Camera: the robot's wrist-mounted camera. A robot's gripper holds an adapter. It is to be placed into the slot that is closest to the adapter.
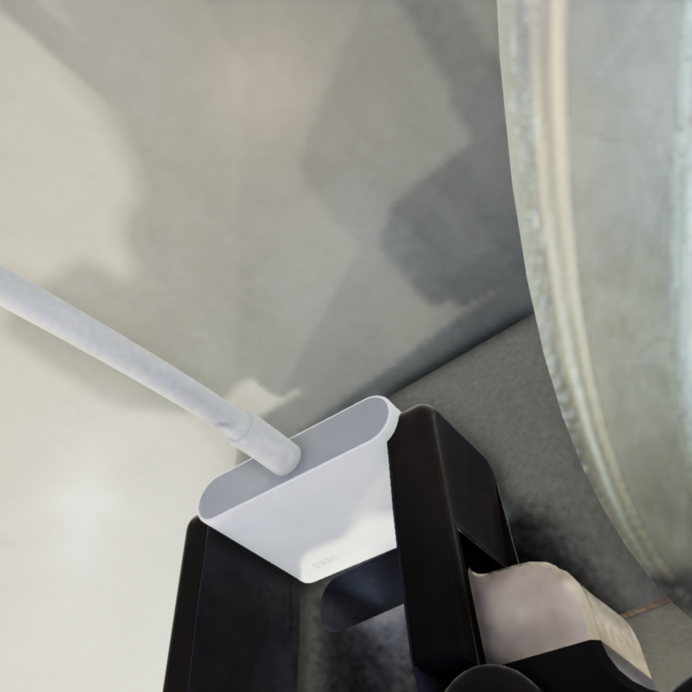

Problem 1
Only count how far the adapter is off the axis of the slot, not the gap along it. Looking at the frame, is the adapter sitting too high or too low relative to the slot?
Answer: Too high
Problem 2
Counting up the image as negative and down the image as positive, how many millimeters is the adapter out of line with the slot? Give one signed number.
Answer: -3 mm
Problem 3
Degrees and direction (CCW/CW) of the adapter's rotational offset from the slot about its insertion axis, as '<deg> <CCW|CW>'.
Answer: 2 CW
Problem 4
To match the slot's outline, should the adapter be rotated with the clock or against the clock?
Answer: against
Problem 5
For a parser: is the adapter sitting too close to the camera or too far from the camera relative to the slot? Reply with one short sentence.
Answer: It is too far from the camera.
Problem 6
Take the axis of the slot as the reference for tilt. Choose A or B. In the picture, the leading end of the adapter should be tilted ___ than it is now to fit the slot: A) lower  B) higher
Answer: B
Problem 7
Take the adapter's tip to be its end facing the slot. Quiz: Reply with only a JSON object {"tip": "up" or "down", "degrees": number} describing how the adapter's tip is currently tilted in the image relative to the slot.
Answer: {"tip": "down", "degrees": 2}
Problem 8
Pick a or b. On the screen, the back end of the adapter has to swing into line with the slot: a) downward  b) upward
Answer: a
